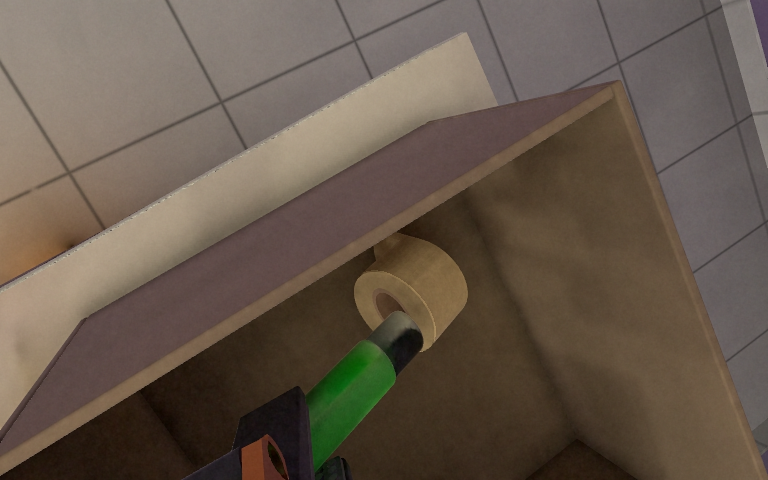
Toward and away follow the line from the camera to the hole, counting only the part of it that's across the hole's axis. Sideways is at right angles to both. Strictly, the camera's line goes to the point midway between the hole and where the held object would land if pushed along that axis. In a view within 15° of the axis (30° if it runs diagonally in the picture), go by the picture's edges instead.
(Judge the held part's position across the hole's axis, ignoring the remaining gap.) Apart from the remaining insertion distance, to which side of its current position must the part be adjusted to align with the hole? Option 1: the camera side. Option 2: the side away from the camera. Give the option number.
2
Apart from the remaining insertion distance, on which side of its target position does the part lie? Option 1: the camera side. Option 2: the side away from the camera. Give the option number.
1
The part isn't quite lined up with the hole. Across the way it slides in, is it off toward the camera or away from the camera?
toward
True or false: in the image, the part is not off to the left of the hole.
True
